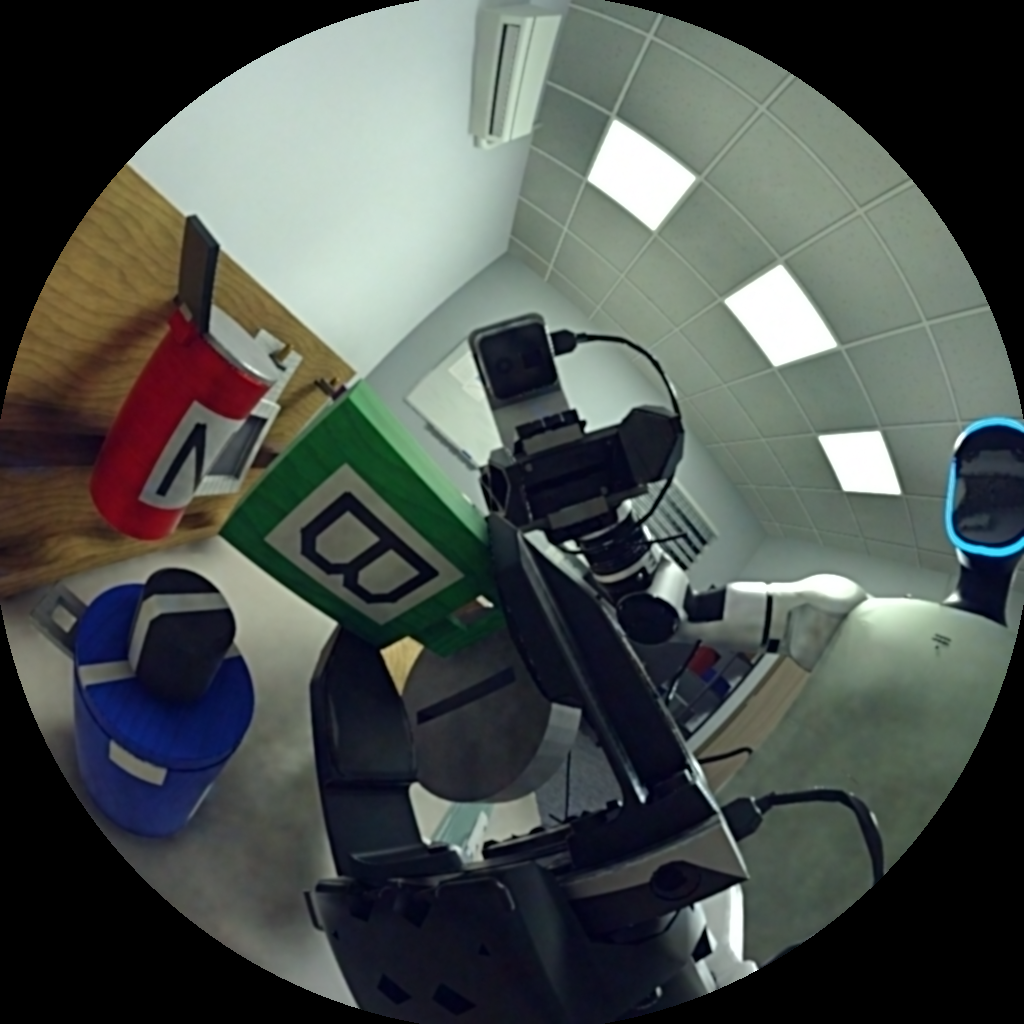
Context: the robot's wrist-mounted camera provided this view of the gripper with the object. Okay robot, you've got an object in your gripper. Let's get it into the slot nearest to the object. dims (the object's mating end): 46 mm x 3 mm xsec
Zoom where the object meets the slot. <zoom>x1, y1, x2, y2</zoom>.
<zoom>210, 240, 780, 810</zoom>
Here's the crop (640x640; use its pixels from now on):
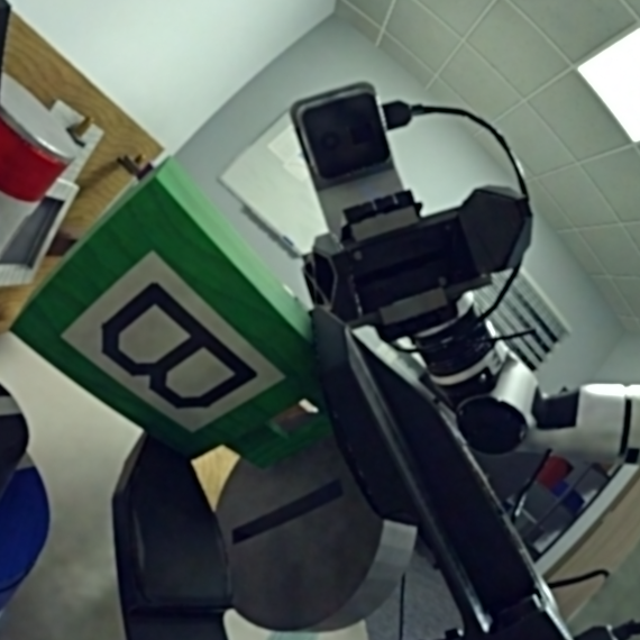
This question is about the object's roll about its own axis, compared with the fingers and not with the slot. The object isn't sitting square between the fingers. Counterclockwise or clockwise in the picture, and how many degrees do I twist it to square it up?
Counterclockwise, 2.3°
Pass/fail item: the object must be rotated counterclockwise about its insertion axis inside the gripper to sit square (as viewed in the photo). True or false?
True
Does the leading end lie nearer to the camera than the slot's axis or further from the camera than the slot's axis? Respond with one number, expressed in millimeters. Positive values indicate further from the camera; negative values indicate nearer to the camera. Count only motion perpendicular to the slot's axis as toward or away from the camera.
-7.5
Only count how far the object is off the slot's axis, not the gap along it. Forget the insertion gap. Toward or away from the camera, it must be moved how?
Away from the camera
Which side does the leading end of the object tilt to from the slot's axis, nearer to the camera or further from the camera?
Further
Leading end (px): [320, 436]
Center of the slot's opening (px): [281, 515]
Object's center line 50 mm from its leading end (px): [203, 341]
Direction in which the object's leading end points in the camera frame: [0.51, 0.63, 0.59]
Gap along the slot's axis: 5.6 mm
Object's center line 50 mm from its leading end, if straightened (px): [186, 354]
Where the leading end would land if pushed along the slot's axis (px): [332, 442]
